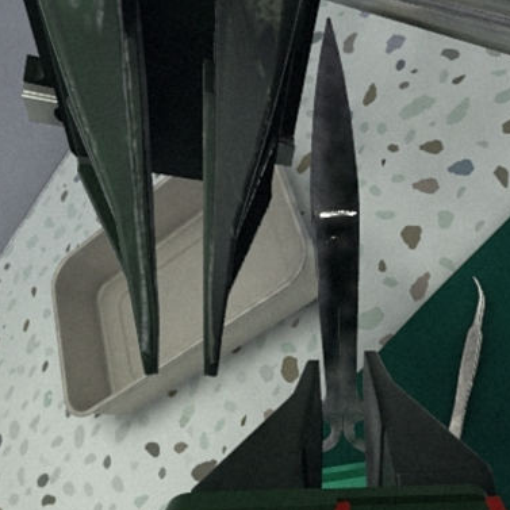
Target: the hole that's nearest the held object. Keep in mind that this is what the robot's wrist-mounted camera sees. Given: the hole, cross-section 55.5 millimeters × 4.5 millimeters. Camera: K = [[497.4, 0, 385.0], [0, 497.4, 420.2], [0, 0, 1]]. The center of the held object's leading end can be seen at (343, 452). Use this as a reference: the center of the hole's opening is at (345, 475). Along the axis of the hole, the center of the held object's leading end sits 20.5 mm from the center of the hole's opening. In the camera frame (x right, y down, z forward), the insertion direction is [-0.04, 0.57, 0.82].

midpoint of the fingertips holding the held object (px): (342, 383)
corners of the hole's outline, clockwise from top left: (281, 480), (405, 460), (407, 469), (282, 489)
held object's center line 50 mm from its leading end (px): (340, 360)
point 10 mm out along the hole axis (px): (344, 463)
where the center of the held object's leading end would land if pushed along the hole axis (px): (345, 476)
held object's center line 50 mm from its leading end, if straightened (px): (339, 372)
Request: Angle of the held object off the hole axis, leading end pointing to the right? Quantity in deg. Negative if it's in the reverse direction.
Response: -1
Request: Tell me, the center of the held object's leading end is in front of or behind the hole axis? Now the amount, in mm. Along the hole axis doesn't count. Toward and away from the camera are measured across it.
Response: in front, 0.6 mm
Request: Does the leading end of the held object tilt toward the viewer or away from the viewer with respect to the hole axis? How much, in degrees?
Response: toward, 6°
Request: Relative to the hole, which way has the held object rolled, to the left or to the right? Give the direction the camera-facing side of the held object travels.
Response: left
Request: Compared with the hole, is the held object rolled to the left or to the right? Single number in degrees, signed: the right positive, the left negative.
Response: -8
